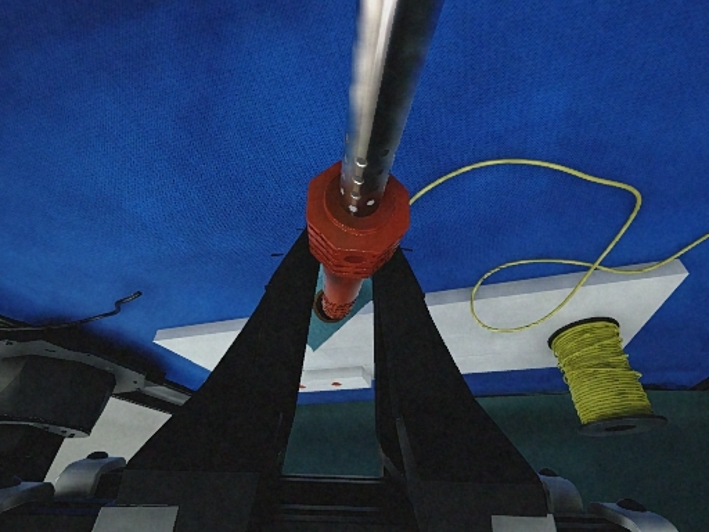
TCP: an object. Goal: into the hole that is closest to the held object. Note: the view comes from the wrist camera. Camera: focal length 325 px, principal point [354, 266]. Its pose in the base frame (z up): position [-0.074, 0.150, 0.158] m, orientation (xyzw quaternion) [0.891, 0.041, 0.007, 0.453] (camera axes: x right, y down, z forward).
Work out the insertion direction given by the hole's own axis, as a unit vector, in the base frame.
[0.00, -0.91, -0.42]

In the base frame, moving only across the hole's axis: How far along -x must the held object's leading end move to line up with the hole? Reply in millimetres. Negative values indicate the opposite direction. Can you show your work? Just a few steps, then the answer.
Move right ≈ -3.4 mm, along [1.00, 0.02, -0.05]
Move down in the image ≈ -0.7 mm, along [0.06, -0.42, 0.91]
x: -3.4 × 1.0 + -0.7 × 0.06 = -3.4 mm
=> 3.4

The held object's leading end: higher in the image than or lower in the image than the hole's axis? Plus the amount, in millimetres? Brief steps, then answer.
Leading end at [337, 304], hole at [331, 304]
Gap along the axis ≈ 8.4 mm
Pushed straight in, it lands at [337, 305]
Its miss has a component of 1.1 px down in the image
Scale that way ≈ 1.71 px/mm
Offset = 1.1 / 1.71 = 0.6 mm
=> 0.6 mm lower

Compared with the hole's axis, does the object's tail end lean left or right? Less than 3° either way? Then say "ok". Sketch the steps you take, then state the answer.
Leading end at [337, 304]
50 mm back along its center line: [343, 277]
If it were straight, that would be at [338, 295]
The difference has a component of 4.7 px right
At about 2.41 px/mm, that's 4.7 / 2.41 = 2.0 mm
Its tail end leans asin(2.0 / 50) = 2° that way, so its leading end points left
=> ok

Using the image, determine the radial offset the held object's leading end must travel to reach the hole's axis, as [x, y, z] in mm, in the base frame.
[-3.5, 0.2, -0.4]

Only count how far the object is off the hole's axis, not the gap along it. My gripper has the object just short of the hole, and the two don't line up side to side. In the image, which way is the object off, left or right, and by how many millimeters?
Right, 3.4 mm

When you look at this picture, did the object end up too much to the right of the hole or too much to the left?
right

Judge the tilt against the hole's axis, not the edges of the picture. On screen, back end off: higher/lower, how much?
Higher, 9°

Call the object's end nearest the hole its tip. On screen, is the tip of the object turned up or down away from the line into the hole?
down

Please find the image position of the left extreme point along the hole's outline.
[316, 304]

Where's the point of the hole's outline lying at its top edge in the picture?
[331, 289]

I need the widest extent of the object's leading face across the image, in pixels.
30

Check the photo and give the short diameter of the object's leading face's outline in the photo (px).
29

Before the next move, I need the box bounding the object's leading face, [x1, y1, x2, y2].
[322, 290, 352, 319]

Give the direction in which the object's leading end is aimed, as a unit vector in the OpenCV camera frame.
[-0.10, 0.34, 0.94]
